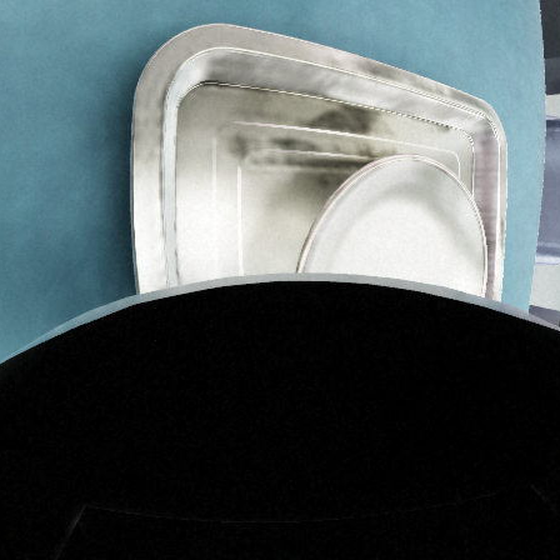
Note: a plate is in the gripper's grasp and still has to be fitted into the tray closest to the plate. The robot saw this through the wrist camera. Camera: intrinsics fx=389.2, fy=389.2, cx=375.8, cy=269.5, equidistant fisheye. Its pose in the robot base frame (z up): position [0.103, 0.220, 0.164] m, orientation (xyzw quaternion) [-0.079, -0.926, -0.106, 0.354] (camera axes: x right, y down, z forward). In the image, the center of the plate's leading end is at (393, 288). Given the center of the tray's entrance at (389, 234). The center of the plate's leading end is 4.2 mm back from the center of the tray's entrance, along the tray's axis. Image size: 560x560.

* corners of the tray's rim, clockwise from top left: (171, 41), (500, 121), (491, 331), (192, 441)
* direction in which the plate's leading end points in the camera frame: [-0.66, -0.15, 0.73]
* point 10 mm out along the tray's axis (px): (403, 236)
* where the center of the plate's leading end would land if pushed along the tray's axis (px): (388, 286)
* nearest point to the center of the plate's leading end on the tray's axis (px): (395, 235)
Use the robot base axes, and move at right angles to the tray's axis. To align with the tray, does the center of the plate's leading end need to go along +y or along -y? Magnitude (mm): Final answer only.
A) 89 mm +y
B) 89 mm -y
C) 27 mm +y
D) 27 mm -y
D
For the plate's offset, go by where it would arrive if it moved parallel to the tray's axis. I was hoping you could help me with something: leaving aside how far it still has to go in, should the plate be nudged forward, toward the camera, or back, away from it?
forward
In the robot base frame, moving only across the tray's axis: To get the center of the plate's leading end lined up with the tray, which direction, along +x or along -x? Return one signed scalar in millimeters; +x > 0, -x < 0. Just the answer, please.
-3
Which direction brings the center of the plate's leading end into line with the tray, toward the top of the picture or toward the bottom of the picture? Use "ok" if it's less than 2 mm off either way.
up
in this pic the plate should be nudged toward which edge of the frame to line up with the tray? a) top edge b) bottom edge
a
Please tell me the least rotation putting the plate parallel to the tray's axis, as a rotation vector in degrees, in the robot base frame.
[0, -1, 0]
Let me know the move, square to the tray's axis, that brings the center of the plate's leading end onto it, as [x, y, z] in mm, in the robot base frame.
[-3.4, -27.2, 0.0]
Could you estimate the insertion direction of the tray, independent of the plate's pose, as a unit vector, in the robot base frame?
[0.00, 0.00, -1.00]
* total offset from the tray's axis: 27 mm
